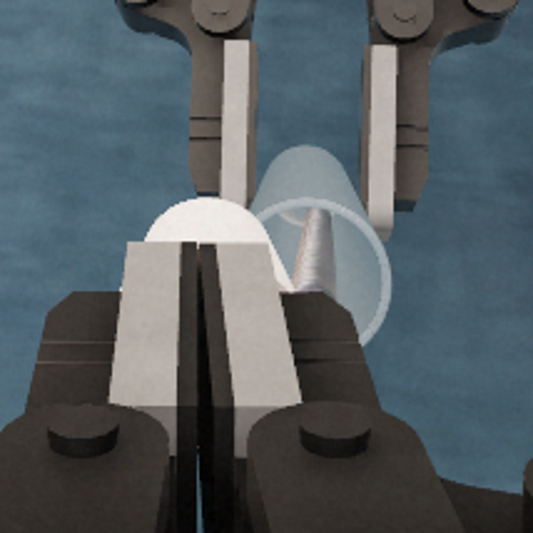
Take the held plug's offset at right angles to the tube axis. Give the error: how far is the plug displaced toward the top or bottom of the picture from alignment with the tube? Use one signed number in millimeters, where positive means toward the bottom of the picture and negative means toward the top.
-4.8 mm
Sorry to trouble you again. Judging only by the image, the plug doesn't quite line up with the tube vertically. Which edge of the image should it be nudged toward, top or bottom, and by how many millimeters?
Bottom, 4.8 mm
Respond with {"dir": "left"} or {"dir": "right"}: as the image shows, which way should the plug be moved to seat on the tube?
{"dir": "right"}
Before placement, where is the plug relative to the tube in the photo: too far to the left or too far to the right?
It's too far to the left.
